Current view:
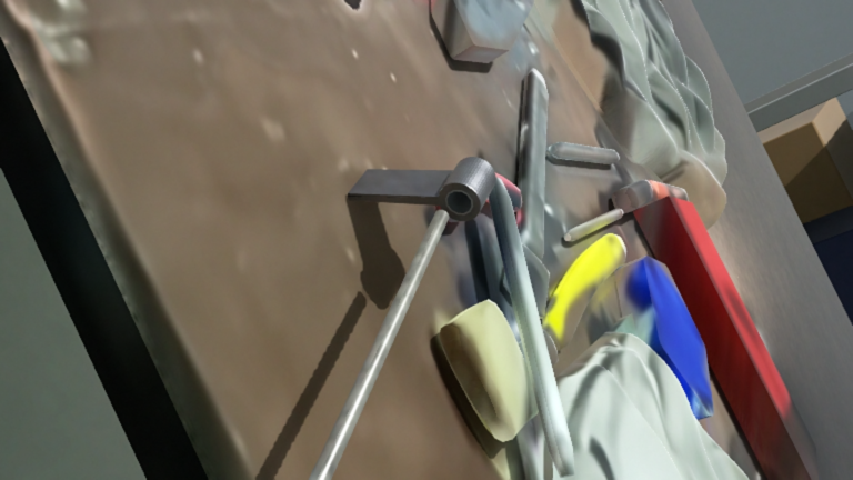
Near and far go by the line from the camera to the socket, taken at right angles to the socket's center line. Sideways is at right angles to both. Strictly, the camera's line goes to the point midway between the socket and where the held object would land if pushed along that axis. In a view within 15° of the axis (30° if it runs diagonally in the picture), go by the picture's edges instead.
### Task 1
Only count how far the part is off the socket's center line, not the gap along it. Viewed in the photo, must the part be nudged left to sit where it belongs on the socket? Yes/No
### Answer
No

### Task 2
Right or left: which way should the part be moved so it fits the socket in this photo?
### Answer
right

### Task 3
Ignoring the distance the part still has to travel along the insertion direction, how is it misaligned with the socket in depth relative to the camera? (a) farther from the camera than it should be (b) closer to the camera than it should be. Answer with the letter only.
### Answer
a

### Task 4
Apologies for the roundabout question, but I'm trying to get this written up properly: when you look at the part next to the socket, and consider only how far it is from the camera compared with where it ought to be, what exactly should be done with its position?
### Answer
Move it closer to the camera

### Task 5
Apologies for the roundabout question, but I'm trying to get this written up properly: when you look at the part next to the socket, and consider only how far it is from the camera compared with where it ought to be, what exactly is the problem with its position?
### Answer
It's too far from the camera

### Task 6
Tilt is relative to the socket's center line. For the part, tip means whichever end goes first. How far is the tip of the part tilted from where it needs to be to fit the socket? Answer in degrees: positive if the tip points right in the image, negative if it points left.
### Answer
-4°
